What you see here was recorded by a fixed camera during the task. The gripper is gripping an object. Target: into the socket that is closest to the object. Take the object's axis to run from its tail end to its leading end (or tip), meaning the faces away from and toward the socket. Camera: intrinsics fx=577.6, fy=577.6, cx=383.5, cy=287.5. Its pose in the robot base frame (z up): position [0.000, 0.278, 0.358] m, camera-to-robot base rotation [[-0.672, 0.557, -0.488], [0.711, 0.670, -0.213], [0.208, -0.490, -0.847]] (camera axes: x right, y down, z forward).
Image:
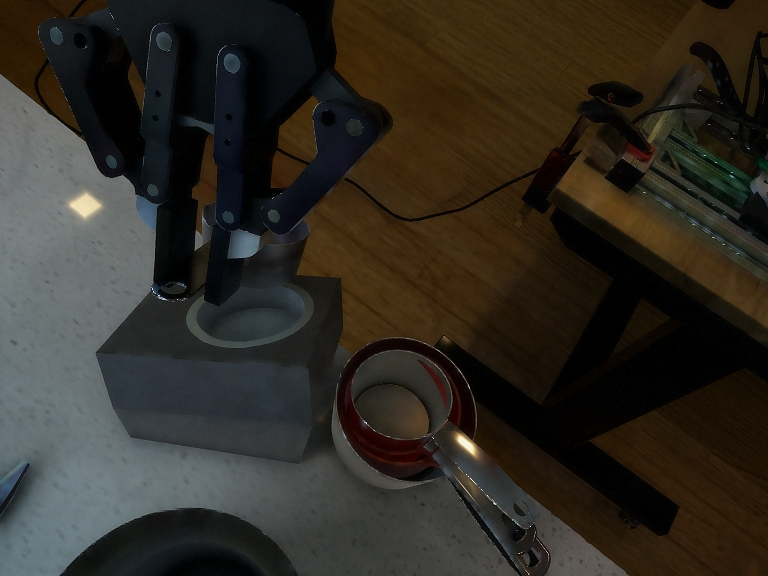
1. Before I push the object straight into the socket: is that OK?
No. Swing the object's tail end 14 deg left, pivoting on its leading end. Move the object 3 mm left and 26 mm closer to the camera. Then guide it straight in.

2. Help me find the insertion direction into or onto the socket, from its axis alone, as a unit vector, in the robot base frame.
[0.23, 0.47, -0.86]

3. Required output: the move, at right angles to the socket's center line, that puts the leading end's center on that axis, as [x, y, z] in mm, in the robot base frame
[15.7, 16.4, 13.1]

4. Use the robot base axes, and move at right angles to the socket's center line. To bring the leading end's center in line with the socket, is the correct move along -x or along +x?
+x

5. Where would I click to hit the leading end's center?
[250, 265]

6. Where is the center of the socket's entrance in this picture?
[251, 310]

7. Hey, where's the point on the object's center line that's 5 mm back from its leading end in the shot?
[251, 257]

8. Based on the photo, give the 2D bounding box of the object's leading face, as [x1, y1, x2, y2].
[202, 243, 296, 290]

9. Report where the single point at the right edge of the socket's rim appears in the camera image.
[303, 303]

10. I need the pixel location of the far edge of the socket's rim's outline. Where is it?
[247, 284]

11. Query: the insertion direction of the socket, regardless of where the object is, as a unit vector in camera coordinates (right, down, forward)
[0.00, 0.86, 0.51]

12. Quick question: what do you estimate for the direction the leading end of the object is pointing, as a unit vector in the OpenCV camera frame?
[-0.24, 0.85, 0.47]

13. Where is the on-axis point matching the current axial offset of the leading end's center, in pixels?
[248, 289]

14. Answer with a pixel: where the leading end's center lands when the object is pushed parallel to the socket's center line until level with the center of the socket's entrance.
[253, 285]
